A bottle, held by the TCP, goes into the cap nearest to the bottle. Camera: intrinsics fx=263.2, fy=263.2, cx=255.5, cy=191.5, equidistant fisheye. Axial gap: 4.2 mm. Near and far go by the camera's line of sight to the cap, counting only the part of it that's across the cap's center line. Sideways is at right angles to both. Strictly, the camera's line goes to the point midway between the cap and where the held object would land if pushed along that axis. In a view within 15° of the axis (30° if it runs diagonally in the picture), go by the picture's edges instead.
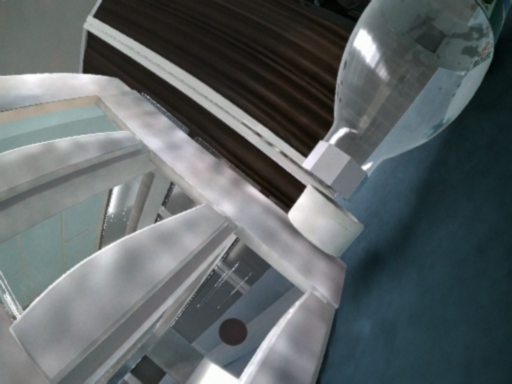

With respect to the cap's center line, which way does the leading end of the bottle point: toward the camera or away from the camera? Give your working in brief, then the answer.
If it were straight, the bottle would be seen about 88° from end-on
It's seen about 92° from end-on
Its rear end leans 92 - 88 = 4° away from the camera, so its leading end points toward the camera
Answer: toward
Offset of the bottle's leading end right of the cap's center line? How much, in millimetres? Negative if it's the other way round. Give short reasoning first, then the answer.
Leading end at (325, 184), cap at (337, 205)
Gap along the axis ≈ 4.2 mm
Pushed straight in, it lands at (319, 192)
Its miss has a component of 21.7 px left
Scale that way ≈ 2.26 px/mm
Offset = 21.7 / 2.26 = 9.6 mm
Answer: -9.6
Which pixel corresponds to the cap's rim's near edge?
(337, 208)
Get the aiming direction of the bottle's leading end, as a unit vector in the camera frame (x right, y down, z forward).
[-0.60, 0.78, 0.15]
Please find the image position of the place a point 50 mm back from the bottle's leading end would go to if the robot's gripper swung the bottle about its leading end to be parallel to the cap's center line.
(390, 94)
